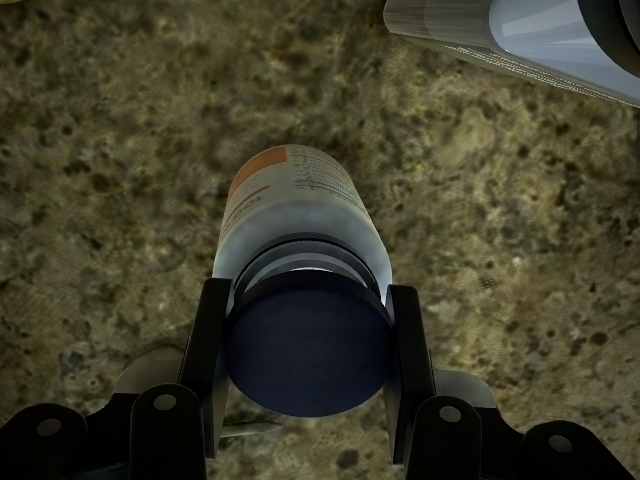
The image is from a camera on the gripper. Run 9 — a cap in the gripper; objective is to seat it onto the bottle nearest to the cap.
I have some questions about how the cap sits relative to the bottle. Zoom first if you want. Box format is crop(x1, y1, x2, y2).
crop(150, 160, 440, 450)
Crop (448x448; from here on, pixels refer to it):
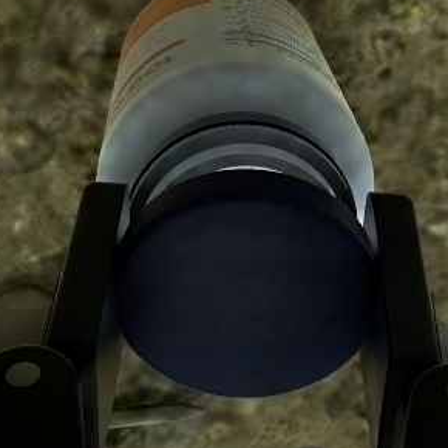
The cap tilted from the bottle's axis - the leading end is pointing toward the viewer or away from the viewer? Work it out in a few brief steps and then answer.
Leading end at [246, 276]
10 mm back along its center line: [244, 322]
If it were straight, that would be at [250, 309]
The difference has a component of 12.4 px away from the viewer
At about 6.32 px/mm, that's 12.4 / 6.32 = 2.0 mm
Its tail end leans asin(2.0 / 10) = 12° that way, so its leading end points toward the viewer
Answer: toward
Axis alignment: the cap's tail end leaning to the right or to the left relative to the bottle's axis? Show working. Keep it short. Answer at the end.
Leading end at [246, 276]
10 mm back along its center line: [244, 322]
If it were straight, that would be at [250, 309]
The difference has a component of 7.2 px to the left
At about 7.17 px/mm, that's 7.2 / 7.17 = 1.0 mm
Its tail end leans asin(1.0 / 10) = 6° that way, so its leading end points to the right
Answer: left
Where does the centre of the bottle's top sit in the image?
[243, 251]
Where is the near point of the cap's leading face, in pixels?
[228, 168]
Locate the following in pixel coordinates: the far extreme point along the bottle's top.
[255, 343]
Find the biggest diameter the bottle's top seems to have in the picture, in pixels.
211 px
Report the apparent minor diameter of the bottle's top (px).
189 px
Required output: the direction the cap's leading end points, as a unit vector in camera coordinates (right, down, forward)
[0.00, -0.52, 0.86]
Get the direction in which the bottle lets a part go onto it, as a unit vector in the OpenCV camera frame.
[-0.08, -0.33, 0.94]
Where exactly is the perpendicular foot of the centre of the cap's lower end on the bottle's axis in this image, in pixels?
[247, 279]
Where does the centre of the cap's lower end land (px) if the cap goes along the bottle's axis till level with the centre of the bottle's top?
[242, 248]
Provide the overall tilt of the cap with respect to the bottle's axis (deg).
13°
